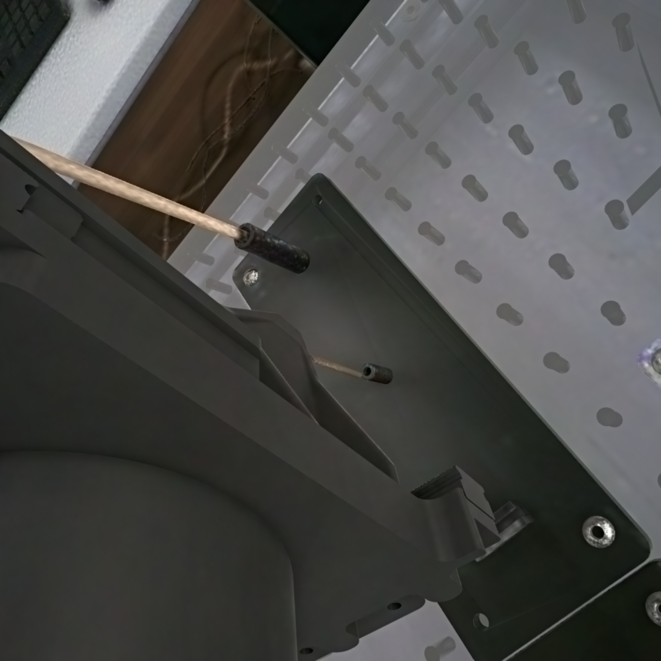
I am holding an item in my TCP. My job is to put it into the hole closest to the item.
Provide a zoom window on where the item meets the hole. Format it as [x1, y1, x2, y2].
[290, 320, 390, 420]
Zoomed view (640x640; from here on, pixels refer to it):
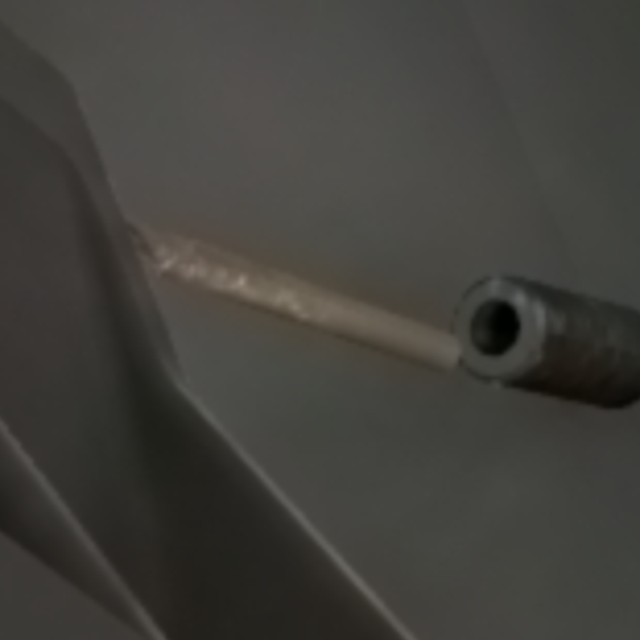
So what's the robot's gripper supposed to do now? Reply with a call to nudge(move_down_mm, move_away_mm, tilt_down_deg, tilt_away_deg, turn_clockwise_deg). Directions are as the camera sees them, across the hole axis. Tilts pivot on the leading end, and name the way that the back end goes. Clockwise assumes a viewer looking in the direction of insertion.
nudge(-2.1, 0.5, 3, 2, 0)
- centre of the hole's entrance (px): (495, 327)
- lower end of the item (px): (445, 353)
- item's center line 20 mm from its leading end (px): (262, 288)
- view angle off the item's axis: 31°
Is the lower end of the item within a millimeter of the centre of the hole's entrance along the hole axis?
no
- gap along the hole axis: 5.4 mm
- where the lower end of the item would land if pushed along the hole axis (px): (493, 364)
